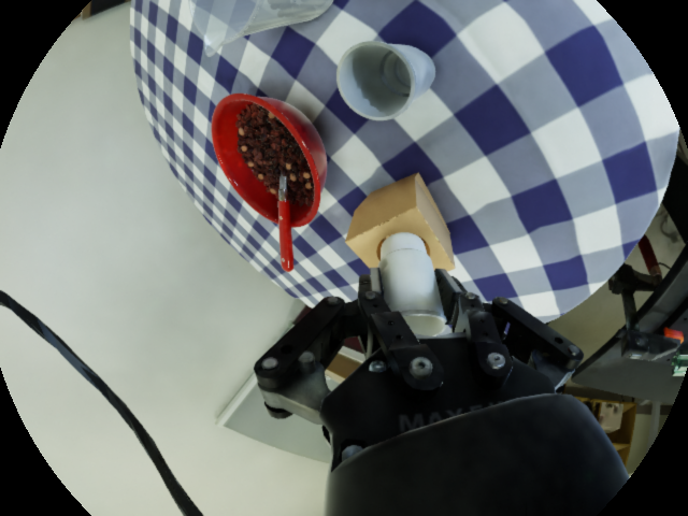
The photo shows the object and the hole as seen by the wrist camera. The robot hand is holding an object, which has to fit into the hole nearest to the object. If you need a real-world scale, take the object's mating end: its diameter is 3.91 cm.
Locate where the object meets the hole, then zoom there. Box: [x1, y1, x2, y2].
[320, 160, 550, 390]
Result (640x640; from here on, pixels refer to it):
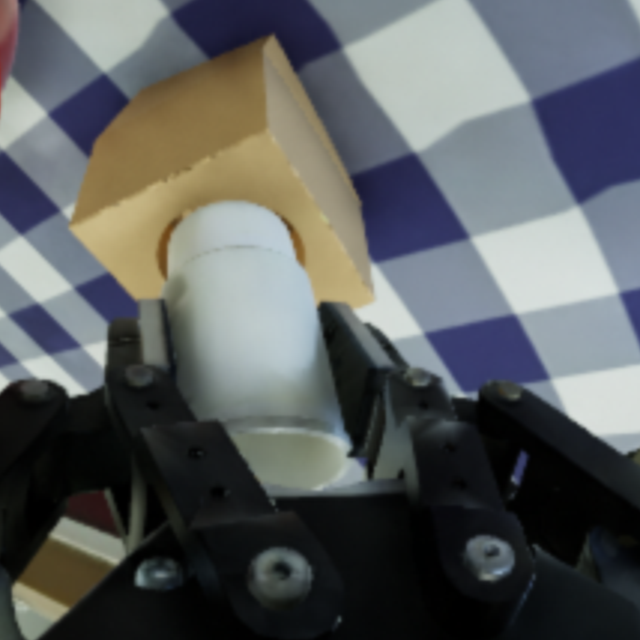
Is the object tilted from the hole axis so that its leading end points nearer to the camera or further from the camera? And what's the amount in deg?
nearer, 8 deg
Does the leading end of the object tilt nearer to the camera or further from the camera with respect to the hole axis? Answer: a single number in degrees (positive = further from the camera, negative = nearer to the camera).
-8
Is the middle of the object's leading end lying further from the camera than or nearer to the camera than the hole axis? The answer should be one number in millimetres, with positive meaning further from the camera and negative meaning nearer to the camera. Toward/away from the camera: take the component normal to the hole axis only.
-15.1
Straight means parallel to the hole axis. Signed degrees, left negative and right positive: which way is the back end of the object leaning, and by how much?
+8°
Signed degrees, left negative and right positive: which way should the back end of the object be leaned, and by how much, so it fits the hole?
-8°
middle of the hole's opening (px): (231, 260)
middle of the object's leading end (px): (227, 235)
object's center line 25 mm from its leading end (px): (236, 309)
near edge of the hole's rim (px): (233, 200)
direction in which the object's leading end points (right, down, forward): [0.06, -0.78, 0.63]
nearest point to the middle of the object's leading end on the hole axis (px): (230, 275)
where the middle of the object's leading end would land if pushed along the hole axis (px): (228, 220)
